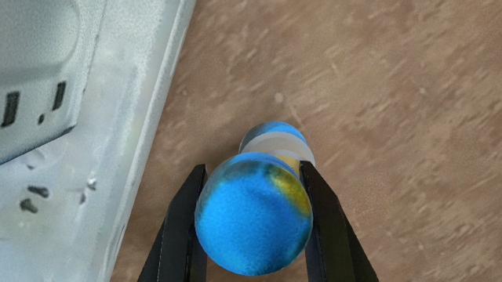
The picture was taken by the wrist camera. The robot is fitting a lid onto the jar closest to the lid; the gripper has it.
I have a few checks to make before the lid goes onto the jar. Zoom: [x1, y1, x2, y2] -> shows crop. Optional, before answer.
[140, 72, 350, 282]
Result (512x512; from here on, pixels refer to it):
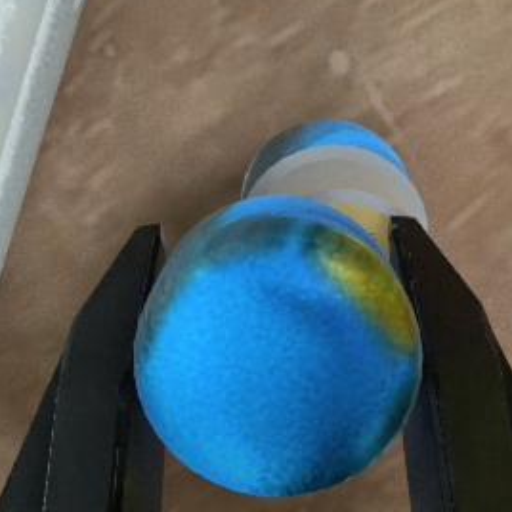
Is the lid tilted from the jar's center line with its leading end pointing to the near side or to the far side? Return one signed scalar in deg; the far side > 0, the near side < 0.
+7
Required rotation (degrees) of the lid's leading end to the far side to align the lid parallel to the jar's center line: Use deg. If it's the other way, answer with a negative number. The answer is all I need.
-7
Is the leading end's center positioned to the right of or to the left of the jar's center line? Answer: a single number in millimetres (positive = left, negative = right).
+9.2
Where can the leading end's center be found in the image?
(277, 315)
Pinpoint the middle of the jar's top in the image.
(340, 276)
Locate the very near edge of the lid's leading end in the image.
(265, 194)
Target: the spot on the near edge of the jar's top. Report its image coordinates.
(332, 188)
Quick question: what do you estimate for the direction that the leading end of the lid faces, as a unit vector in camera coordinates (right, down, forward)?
[0.01, -0.14, 0.99]
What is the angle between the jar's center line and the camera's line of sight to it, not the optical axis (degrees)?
23
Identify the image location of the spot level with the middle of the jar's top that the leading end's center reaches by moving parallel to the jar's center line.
(277, 281)
